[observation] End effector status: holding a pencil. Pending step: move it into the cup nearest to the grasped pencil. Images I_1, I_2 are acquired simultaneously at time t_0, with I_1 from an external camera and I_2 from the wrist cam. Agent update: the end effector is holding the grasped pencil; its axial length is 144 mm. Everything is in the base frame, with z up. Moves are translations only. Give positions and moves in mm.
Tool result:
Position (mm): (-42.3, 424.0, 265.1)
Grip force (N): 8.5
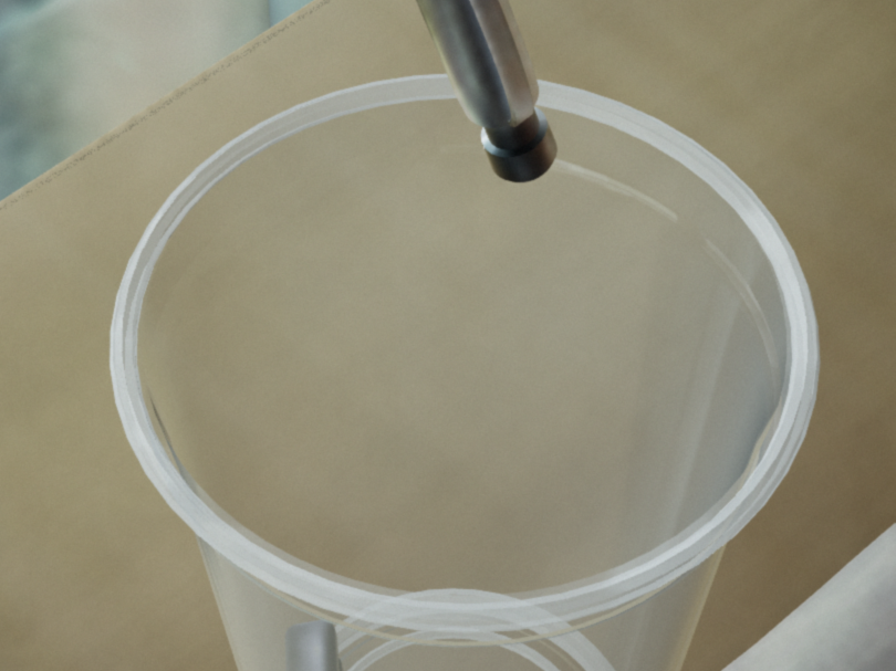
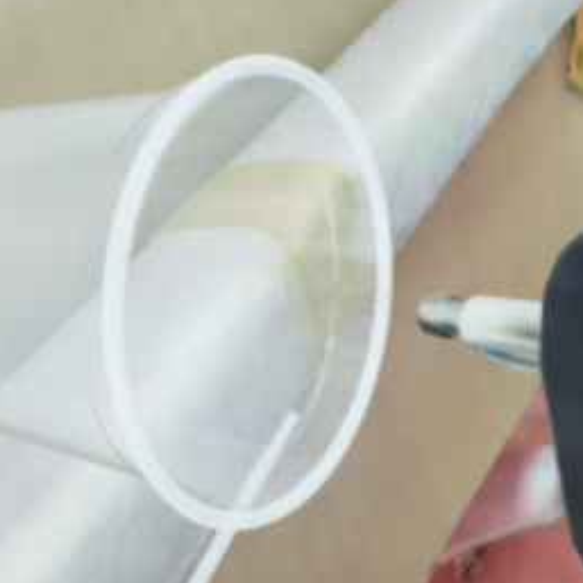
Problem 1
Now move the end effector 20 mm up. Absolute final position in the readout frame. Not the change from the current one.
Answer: (-42.3, 424.0, 285.1)
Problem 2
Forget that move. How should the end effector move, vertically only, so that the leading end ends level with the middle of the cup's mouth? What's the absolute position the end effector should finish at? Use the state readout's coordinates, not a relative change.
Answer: (-42.3, 424.0, 234.9)
